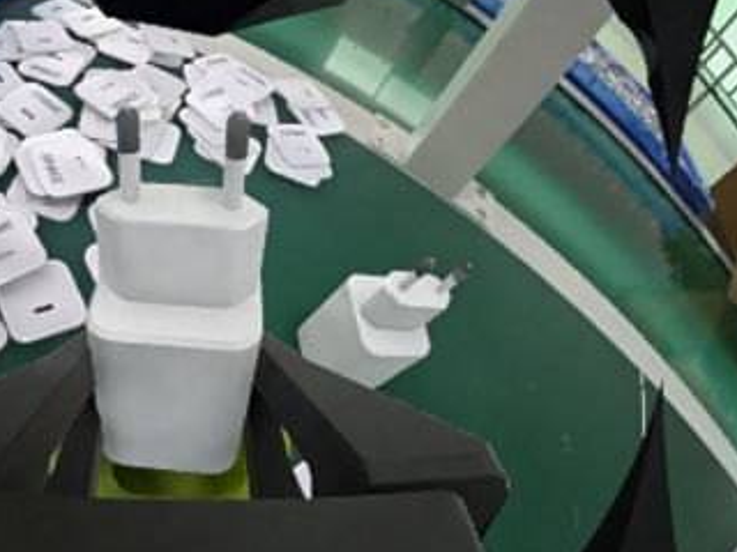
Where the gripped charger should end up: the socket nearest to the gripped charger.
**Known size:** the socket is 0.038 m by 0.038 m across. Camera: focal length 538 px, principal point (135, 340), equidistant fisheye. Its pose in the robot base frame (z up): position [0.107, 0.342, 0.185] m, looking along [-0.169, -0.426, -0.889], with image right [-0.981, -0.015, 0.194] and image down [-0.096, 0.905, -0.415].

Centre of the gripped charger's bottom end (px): (173, 416)
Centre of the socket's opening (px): (180, 429)
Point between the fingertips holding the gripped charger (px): (174, 347)
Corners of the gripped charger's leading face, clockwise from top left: (121, 363), (239, 374), (235, 477), (98, 463)
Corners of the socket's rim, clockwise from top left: (115, 360), (240, 371), (246, 497), (111, 493)
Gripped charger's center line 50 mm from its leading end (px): (179, 258)
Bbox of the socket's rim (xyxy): [111, 360, 246, 497]
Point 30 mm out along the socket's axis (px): (215, 394)
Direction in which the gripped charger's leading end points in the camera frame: [0.03, 0.71, 0.71]
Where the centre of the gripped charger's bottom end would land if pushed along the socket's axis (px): (162, 428)
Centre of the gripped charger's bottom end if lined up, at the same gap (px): (192, 417)
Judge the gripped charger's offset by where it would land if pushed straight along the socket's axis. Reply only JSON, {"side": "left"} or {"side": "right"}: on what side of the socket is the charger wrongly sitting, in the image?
{"side": "left"}
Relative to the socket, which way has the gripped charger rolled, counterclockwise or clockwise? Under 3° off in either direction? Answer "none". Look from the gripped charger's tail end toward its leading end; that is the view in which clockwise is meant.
Clockwise
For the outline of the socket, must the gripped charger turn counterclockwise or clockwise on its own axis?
Counterclockwise
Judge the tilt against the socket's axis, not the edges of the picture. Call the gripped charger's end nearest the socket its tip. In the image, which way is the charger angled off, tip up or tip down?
Tip down
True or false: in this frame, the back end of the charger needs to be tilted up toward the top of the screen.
False
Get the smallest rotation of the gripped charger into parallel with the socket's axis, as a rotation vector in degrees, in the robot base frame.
[-20, -13, 0]
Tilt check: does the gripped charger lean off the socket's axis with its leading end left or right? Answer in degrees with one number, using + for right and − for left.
12
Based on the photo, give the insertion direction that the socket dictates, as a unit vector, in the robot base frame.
[0.00, 0.00, -1.00]
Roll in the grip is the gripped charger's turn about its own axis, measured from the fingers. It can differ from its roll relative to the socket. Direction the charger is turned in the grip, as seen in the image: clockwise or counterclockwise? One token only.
clockwise
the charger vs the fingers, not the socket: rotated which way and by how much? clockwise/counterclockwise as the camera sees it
clockwise, 6°
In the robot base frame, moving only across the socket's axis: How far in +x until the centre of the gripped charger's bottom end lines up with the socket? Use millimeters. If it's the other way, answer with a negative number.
-5
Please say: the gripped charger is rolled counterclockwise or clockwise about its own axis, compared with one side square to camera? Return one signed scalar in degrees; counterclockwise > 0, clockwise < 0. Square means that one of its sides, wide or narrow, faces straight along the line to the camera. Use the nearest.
-4
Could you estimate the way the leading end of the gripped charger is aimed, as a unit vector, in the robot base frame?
[-0.22, 0.34, -0.92]
